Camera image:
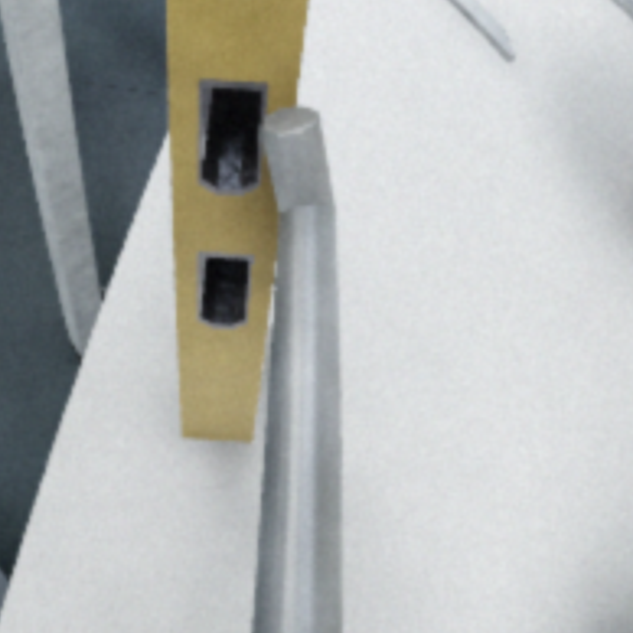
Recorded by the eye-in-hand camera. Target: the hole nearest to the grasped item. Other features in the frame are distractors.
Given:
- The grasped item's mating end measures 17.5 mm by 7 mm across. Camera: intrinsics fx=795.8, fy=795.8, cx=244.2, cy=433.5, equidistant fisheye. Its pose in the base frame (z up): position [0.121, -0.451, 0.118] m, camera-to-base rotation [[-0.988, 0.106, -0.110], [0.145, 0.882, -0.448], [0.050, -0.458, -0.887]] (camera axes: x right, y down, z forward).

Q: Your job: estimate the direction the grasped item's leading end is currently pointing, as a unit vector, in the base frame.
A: [-0.22, -0.95, -0.21]
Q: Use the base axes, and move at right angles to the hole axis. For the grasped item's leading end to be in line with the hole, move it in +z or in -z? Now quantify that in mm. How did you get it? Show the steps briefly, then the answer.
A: Move right ≈ -9.4 mm, along [-0.98, 0.19, 0.04]
Move away from the camera ≈ 0.8 mm, along [-0.04, 0.01, -1.00]
z: -9.4 × 0.04 + 0.8 × -1.0 = -1.2 mm
Final answer: 1.2 mm -z
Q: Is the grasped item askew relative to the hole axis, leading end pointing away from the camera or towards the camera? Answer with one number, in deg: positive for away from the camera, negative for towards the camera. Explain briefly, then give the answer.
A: If it were straight, the grasped item would be seen about 43° from end-on
It's seen about 31° from end-on
Its back end leans 43 - 31 = 12° towards the camera, so its leading end points away from the camera
Final answer: +12
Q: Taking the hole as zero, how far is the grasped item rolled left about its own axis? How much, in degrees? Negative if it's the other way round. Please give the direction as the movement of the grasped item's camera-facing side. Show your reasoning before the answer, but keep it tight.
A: Across its leading end, its midline runs from (276, 167) to (327, 161)
Matched to the hole, that would run from (276, 161) to (327, 167)
So it's rolled about 15° left
Final answer: +15
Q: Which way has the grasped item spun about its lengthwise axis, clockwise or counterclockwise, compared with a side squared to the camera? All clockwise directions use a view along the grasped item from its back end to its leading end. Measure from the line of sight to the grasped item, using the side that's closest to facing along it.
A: Counterclockwise
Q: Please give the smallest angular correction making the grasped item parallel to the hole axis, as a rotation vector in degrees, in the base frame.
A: [-12, 2, 2]
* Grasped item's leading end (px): (302, 164)
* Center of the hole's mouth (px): (230, 141)
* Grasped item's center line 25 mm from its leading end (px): (299, 287)
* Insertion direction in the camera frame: [0.05, -0.89, 0.46]
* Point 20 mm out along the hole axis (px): (221, 253)
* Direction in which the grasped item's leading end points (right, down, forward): [0.07, -0.77, 0.64]
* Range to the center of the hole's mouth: 10.8 cm
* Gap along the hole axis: 4.7 mm
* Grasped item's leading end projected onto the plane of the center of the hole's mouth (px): (302, 140)
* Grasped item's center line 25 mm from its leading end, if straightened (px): (301, 320)
